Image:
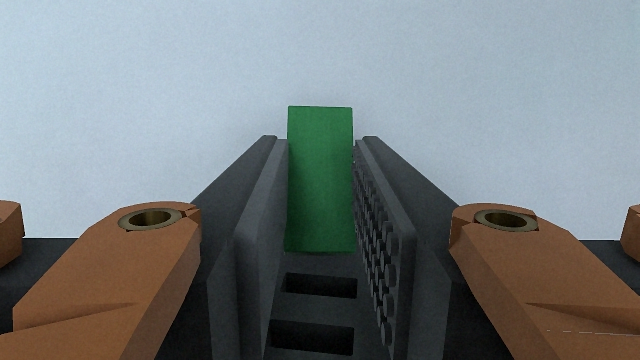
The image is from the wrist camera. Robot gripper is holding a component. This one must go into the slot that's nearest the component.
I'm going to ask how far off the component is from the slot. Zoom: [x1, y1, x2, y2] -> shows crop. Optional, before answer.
[250, 30, 540, 320]
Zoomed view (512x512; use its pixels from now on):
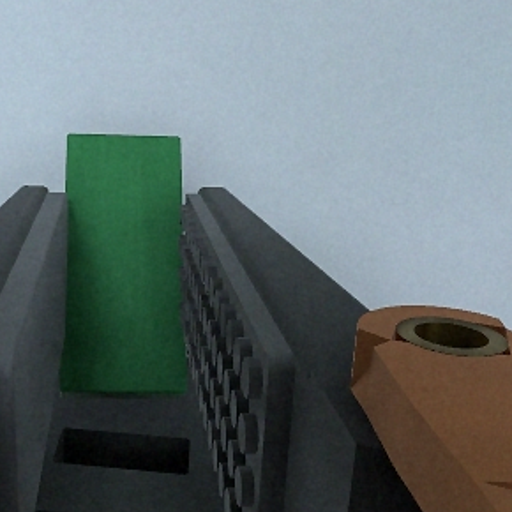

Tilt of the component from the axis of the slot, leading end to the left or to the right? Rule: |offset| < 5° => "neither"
neither

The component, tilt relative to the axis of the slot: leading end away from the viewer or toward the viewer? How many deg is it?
toward, 42°

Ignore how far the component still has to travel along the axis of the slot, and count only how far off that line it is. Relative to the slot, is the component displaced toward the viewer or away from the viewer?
Away from the viewer

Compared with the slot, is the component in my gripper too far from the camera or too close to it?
It's too far from the camera.

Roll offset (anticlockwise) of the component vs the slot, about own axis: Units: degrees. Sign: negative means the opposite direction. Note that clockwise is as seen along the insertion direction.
+10

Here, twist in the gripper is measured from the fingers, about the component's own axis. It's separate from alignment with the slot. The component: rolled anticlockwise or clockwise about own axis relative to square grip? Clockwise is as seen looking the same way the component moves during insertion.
anticlockwise

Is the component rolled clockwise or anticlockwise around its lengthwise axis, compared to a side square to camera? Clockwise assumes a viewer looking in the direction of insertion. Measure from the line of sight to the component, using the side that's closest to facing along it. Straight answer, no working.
anticlockwise
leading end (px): (122, 395)
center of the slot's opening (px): (122, 450)
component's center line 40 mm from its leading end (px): (123, 157)
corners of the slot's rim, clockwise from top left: (63, 427), (190, 438), (188, 475), (51, 462)
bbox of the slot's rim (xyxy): [51, 427, 190, 475]
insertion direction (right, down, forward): [-0.01, 0.91, 0.41]
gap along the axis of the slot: 5.5 mm
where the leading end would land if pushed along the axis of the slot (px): (121, 425)
